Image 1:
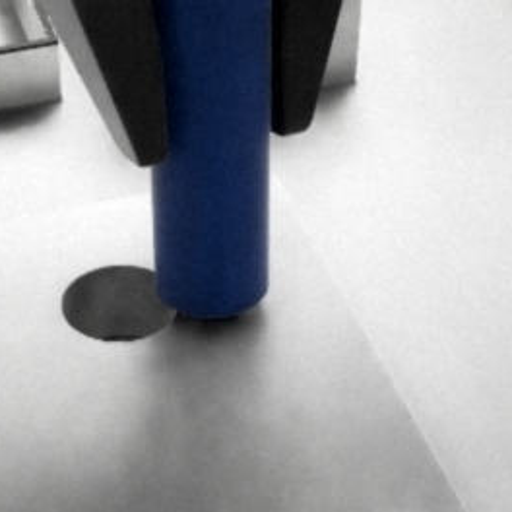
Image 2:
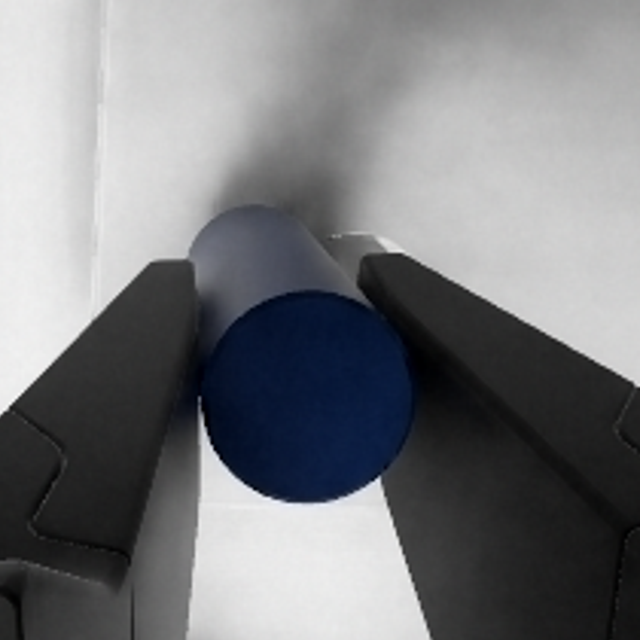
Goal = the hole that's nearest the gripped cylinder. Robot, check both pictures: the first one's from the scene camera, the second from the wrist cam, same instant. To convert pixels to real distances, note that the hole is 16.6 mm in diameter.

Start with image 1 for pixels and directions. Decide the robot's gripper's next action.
Tilt the gripped cylinder's rear end 4 degrees closer to the camera, pivoting on its leading end. Shift the gripped cylinder 13.2 mm left. Then slide it straight in.
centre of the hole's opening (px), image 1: (119, 302)
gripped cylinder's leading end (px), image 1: (211, 286)
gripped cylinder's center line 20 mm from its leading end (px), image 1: (209, 165)
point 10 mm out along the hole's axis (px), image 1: (117, 248)
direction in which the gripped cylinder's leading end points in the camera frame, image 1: [0.08, 0.78, 0.63]
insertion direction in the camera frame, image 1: [0.06, 0.73, 0.69]
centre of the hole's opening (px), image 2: (356, 304)
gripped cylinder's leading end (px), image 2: (253, 273)
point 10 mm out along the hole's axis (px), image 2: (372, 316)
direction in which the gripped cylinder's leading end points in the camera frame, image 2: [-0.06, -0.05, 1.00]
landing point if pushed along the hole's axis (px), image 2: (251, 270)
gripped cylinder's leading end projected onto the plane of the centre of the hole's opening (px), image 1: (211, 301)
